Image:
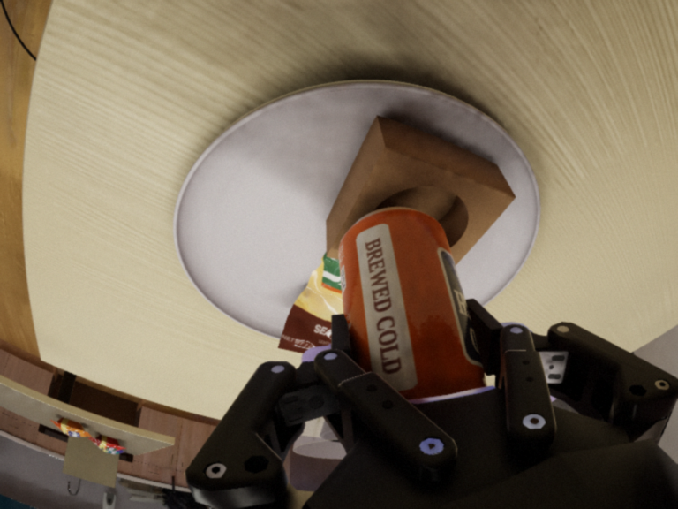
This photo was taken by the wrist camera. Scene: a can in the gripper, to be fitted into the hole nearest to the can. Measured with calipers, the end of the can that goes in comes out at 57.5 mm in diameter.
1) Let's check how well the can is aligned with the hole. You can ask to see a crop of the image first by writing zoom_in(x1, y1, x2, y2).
zoom_in(210, 50, 540, 380)
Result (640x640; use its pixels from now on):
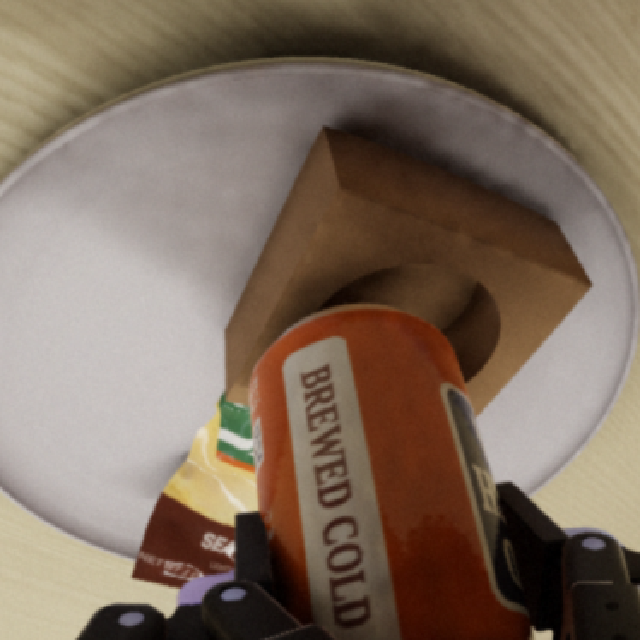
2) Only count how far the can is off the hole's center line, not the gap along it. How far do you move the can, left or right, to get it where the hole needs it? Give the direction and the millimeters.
16.2 mm right
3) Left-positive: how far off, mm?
16.2 mm
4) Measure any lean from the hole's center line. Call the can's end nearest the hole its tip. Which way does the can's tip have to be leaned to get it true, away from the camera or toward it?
Away
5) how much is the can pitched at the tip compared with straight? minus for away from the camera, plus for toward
+4°
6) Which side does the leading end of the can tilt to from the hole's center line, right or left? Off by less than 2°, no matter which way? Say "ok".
ok
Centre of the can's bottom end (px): [348, 360]
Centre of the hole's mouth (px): [403, 344]
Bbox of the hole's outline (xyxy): [303, 264, 500, 409]
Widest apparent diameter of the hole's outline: 201 px
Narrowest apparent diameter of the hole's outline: 140 px
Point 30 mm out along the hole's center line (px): [423, 426]
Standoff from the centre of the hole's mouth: 4.8 mm
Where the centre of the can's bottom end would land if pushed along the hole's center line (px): [346, 348]
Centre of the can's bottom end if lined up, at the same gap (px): [406, 356]
